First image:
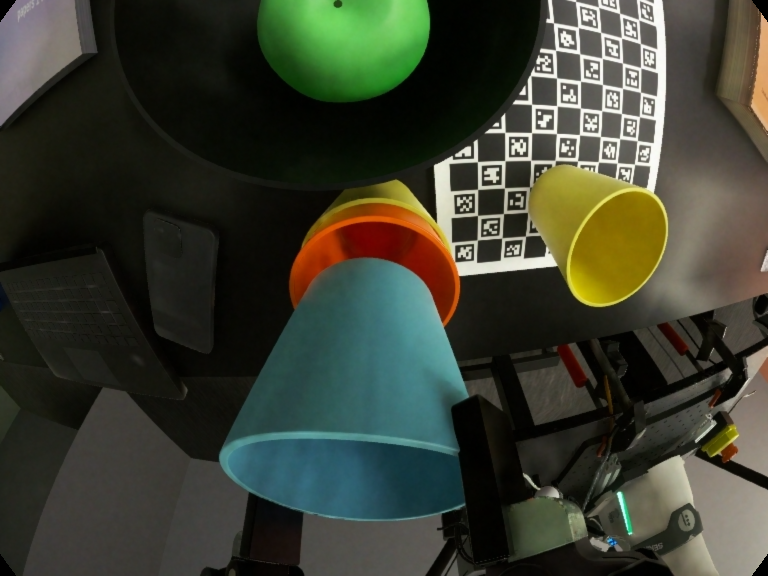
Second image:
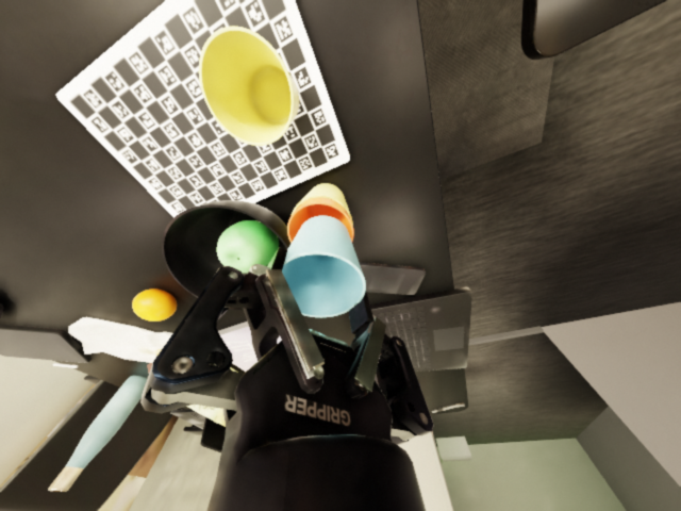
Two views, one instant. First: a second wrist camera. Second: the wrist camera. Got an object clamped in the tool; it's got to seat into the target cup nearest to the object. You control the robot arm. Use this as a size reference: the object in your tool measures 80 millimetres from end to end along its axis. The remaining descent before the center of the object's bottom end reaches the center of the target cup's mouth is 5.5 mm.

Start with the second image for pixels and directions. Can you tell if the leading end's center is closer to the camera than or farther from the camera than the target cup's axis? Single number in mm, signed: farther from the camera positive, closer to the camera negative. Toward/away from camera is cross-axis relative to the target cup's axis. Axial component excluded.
0.5

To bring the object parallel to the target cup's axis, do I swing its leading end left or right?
right
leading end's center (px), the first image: x=368, y=311
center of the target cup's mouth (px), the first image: x=374, y=297
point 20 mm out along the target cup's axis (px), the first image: x=373, y=326
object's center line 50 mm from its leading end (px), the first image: x=361, y=408
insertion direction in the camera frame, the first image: [-0.01, -0.57, 0.82]
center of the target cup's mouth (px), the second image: x=320, y=234
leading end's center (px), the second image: x=324, y=237
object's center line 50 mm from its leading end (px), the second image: x=321, y=266
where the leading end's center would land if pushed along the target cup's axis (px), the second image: x=324, y=235
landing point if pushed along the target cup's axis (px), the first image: x=368, y=303
